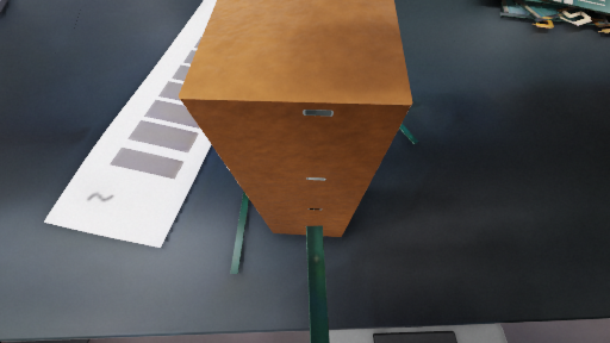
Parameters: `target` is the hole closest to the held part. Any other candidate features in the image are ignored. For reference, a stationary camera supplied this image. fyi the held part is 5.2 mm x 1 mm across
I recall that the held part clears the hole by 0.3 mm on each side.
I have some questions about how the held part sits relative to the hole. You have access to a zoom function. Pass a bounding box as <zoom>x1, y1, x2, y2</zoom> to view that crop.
<zoom>210, 100, 450, 340</zoom>
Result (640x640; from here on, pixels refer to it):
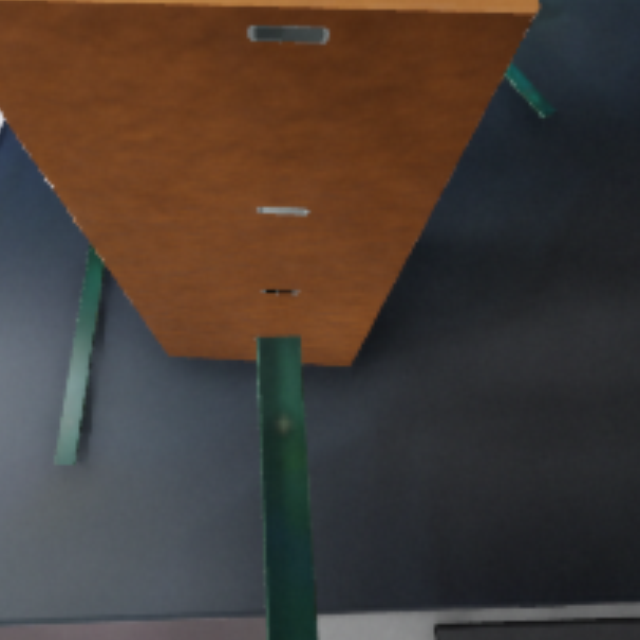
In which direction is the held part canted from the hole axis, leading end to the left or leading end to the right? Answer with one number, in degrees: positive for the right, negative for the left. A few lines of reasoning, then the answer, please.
Leading end at (278, 336)
20 mm back along its center line: (287, 530)
If it were straight, that would be at (269, 532)
The difference has a component of 18.4 px to the right
At about 9.65 px/mm, that's 18.4 / 9.65 = 1.9 mm
Its tail end leans asin(1.9 / 20) = 5° that way, so its leading end points to the left
Answer: -5
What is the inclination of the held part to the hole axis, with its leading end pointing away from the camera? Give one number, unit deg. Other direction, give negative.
-7
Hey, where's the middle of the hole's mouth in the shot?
(283, 211)
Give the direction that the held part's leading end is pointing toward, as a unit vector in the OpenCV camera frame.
[-0.04, -0.94, 0.34]
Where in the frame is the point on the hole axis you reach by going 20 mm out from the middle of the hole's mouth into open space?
(275, 371)
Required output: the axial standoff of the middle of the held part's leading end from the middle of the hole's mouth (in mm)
16.1 mm
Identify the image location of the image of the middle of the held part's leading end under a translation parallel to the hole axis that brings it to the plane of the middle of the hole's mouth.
(284, 210)
